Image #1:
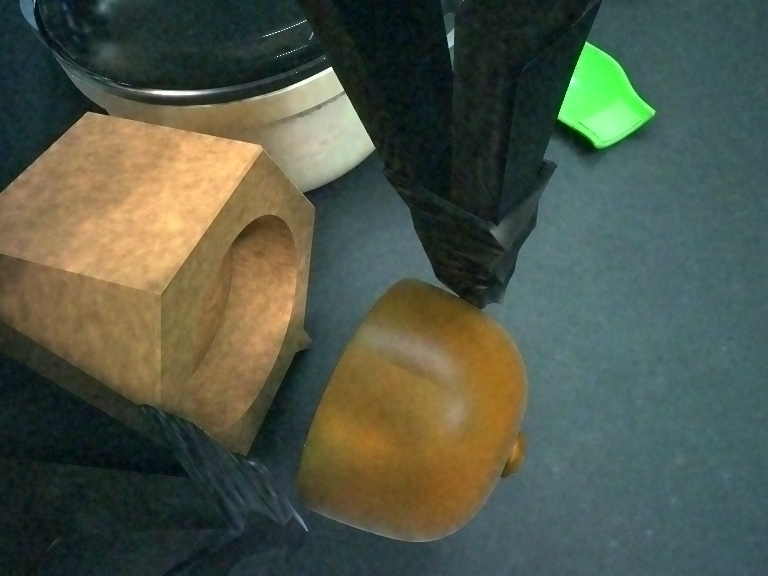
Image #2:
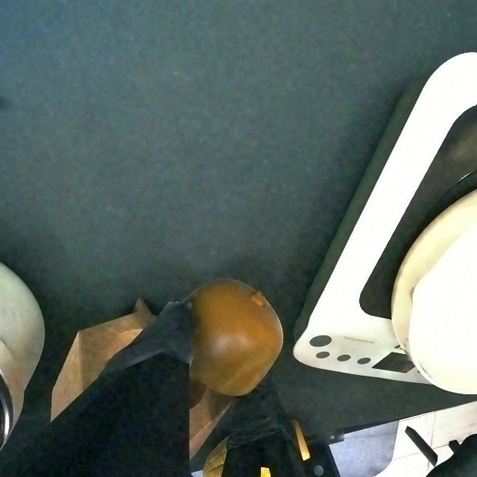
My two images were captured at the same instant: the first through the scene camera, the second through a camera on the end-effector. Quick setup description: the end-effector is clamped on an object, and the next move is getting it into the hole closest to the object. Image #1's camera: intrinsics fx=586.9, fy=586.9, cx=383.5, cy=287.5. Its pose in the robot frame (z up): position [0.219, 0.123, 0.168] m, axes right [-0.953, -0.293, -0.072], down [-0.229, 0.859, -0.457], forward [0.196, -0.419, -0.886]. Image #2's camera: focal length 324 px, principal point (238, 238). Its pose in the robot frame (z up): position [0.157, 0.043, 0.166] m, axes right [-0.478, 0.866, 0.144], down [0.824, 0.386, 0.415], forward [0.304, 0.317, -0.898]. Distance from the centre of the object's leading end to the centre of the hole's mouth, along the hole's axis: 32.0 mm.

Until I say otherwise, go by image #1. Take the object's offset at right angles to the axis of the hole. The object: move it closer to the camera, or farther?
Farther
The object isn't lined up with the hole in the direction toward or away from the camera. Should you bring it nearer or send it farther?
Farther
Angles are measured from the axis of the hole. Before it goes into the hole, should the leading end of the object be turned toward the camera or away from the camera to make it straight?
toward
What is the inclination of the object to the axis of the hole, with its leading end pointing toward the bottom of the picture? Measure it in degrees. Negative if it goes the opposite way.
-10
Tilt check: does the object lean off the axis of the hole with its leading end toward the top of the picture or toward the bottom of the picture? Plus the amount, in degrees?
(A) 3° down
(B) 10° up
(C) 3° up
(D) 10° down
B
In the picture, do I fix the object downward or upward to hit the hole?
Fix it upward in the picture.
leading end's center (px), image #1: (362, 387)
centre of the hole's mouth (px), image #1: (251, 323)
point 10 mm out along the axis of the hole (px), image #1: (292, 334)
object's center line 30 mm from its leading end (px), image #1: (514, 462)
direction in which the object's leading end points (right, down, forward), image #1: [-0.88, -0.37, 0.31]
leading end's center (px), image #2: (213, 347)
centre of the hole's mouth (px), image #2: (158, 366)
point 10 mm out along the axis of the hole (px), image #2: (166, 351)
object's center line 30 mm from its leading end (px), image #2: (260, 299)
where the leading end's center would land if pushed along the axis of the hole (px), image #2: (180, 399)
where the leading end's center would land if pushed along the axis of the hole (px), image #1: (207, 345)
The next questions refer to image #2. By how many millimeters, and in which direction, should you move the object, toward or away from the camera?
10 mm away from the camera
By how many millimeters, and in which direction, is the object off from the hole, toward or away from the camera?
10 mm toward the camera
